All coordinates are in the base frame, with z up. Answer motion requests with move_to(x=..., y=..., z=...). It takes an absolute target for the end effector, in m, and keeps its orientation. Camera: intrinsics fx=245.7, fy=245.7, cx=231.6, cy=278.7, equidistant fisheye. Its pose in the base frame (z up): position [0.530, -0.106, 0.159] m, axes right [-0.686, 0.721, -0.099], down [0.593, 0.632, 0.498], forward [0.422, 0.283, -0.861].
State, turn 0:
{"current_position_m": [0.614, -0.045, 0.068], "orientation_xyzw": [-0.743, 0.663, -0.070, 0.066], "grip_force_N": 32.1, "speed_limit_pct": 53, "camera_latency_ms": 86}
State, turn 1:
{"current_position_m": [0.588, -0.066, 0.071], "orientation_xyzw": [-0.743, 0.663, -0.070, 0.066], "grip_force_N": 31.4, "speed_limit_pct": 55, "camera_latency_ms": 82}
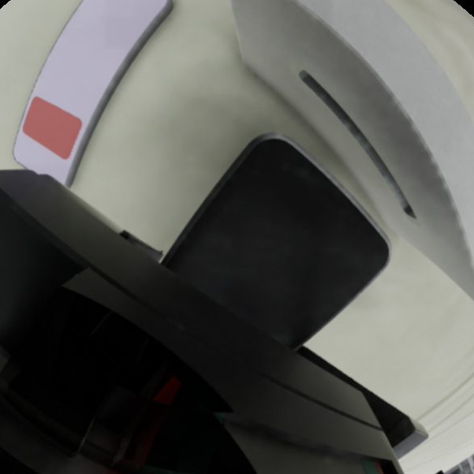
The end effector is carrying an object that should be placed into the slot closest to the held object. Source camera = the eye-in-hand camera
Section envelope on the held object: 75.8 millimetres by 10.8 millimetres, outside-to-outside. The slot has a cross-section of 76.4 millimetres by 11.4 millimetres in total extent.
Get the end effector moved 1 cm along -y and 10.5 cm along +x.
move_to(x=0.693, y=-0.076, z=0.071)
